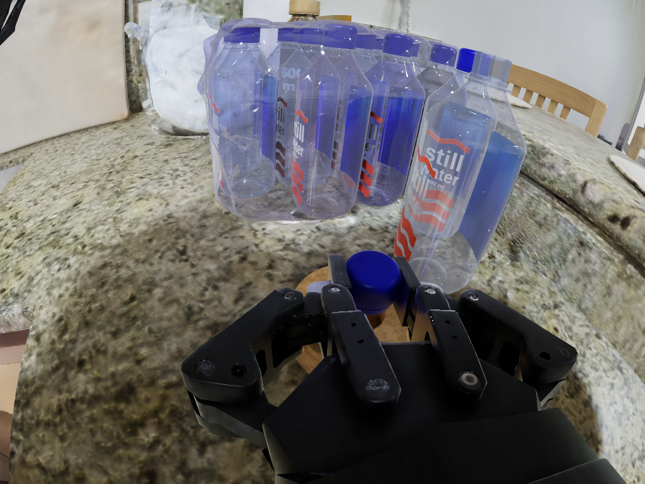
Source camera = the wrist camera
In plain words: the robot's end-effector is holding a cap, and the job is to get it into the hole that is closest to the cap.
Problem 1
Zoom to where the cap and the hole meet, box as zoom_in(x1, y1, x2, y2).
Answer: zoom_in(300, 240, 420, 360)
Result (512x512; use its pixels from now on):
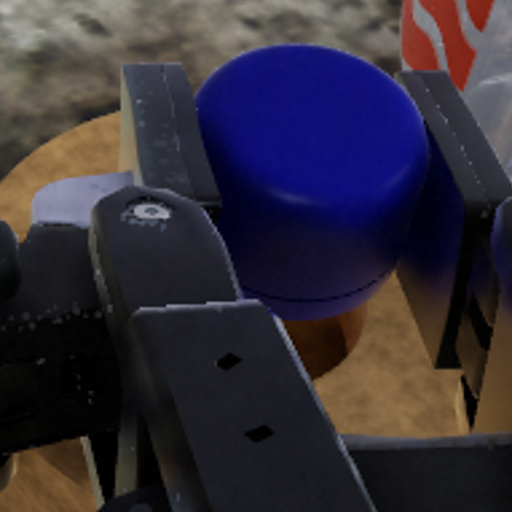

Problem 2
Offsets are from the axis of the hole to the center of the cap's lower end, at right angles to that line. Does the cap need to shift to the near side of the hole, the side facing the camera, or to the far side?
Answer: far

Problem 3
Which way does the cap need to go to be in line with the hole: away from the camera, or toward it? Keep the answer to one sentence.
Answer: It needs to go away from the camera.

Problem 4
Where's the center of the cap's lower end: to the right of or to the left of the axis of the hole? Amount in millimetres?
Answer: Right, 3 mm

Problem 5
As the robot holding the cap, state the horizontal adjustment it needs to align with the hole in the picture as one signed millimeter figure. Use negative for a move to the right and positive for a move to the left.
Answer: +3 mm

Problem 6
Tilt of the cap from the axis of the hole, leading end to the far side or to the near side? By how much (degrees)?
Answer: Far side, 3 deg

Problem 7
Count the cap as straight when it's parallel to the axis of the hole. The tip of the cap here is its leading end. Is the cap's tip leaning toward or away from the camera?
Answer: It's leaning away from the camera.

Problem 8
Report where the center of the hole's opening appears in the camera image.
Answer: [247, 289]

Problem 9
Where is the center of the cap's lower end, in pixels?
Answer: [286, 229]

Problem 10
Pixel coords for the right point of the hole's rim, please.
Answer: [365, 321]

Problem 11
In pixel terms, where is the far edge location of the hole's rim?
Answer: [270, 206]

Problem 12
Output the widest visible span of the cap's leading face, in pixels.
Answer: 229 px

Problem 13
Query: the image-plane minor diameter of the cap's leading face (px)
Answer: 172 px

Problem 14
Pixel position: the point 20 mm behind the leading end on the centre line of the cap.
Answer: [313, 117]

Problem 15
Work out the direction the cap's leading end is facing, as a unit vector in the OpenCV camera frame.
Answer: [-0.06, 0.76, 0.65]

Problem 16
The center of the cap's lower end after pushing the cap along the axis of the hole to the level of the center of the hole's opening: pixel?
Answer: [261, 318]
